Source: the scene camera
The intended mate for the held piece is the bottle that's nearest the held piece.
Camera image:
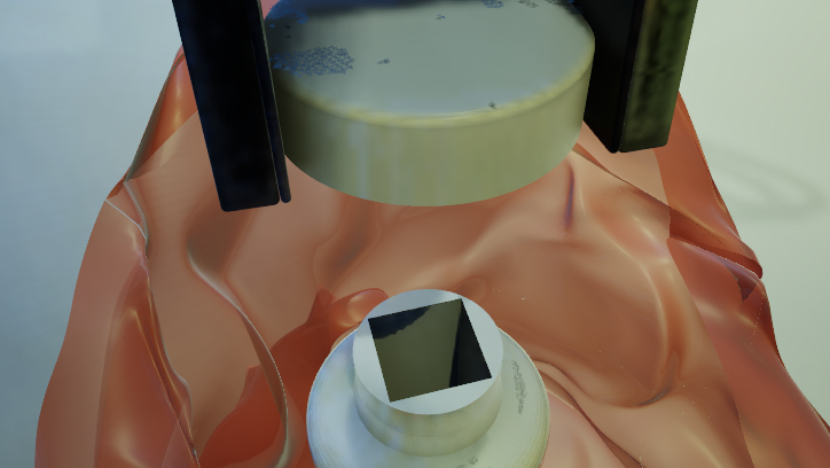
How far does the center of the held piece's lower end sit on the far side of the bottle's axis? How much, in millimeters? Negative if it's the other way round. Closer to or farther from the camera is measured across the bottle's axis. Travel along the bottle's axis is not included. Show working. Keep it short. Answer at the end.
Leading end at (426, 103), bottle at (427, 347)
Gap along the axis ≈ 69.5 mm
Pushed straight on, it lands at (428, 394)
Its miss has a component of 47.4 px toward the camera
Scale that way ≈ 4.24 px/mm
Offset = 47.4 / 4.24 = 11.2 mm
=> -11.2
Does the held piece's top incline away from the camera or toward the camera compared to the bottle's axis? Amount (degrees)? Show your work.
If it were straight, the held piece would be seen about 54° from end-on
It's seen about 56° from end-on
Its top leans 56 - 54 = 2° away from the camera, so its leading end points toward the camera
=> 2° away
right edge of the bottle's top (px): (503, 346)
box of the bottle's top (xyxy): [352, 289, 502, 414]
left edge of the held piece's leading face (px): (272, 104)
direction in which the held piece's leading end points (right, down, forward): [0.00, 0.73, 0.68]
